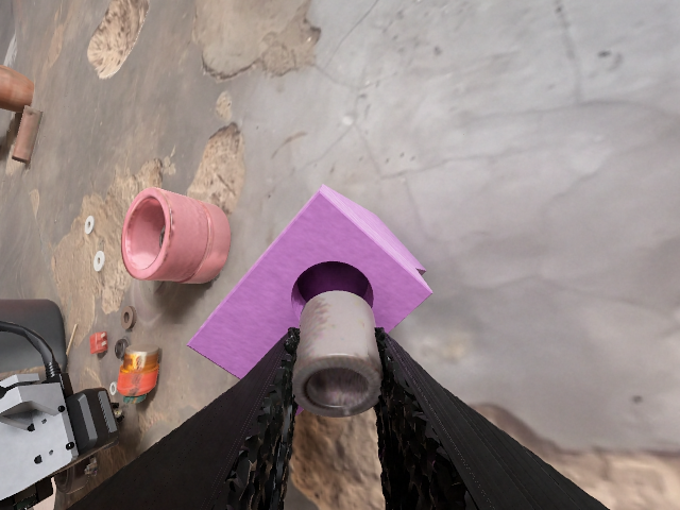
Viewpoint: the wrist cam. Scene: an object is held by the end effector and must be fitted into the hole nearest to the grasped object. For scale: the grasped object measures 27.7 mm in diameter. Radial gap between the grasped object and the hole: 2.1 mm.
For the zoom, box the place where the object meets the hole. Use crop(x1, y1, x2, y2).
crop(210, 220, 440, 450)
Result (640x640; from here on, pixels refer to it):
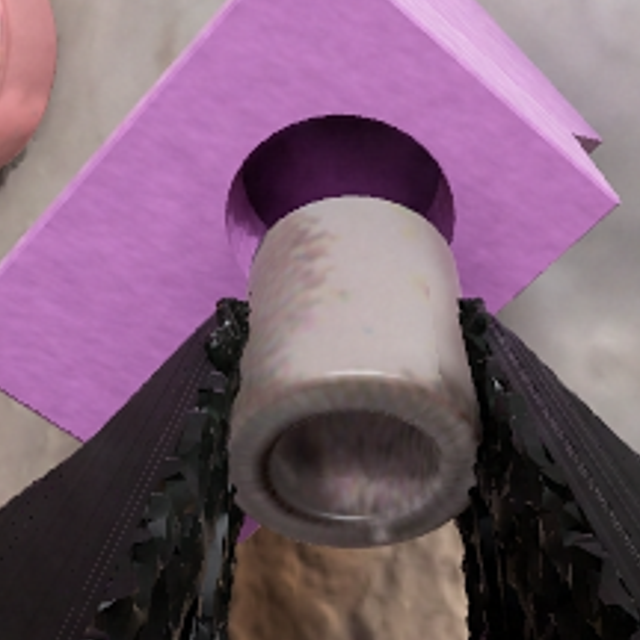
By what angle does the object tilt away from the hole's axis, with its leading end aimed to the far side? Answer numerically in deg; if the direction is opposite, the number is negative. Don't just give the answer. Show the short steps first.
If it were straight, the object would be seen about 32° from end-on
It's seen about 41° from end-on
Its rear end leans 41 - 32 = 9° to the far side, so its leading end points to the near side
=> -9
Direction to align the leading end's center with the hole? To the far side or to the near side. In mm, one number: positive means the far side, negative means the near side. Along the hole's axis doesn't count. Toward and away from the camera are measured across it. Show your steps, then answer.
Leading end at [353, 277], hole at [340, 221]
Gap along the axis ≈ 5.9 mm
Pushed straight in, it lands at [352, 254]
Its miss has a component of 32.9 px to the far side
Scale that way ≈ 6.29 px/mm
Offset = 32.9 / 6.29 = 5.2 mm
=> -5.2
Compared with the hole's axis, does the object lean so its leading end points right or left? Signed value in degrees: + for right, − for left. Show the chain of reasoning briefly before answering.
Leading end at [353, 277]
20 mm back along its center line: [354, 397]
If it were straight, that would be at [354, 375]
The difference has a component of 0.2 px left
At about 8.99 px/mm, that's 0.2 / 8.99 = 0.0 mm
Its rear end leans asin(0.0 / 20) = 0° that way
=> 0
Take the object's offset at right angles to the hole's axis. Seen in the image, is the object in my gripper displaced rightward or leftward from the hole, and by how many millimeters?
Rightward, 1.7 mm
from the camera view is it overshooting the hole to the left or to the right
to the right
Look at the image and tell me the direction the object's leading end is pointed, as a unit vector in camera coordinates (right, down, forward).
[-0.01, -0.48, 0.88]
